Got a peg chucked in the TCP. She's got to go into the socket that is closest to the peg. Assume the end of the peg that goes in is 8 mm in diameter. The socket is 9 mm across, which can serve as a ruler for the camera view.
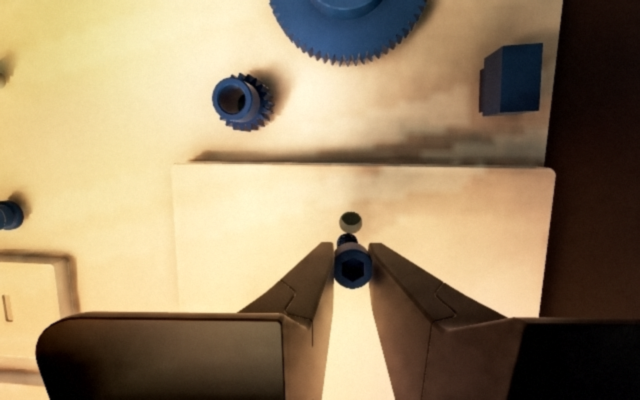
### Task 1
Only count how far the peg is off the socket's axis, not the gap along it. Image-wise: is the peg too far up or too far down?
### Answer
Too far down
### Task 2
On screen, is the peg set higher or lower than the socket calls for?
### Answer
lower
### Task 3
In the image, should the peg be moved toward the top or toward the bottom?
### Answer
Top
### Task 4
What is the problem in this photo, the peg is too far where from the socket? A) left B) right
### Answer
A
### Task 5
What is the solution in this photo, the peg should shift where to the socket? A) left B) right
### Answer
B
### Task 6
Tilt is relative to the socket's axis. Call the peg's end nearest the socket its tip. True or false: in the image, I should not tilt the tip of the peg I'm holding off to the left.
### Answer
True
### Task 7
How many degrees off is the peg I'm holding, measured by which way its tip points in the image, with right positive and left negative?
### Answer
-5°
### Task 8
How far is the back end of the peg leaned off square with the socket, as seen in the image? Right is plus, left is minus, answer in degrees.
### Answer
5°
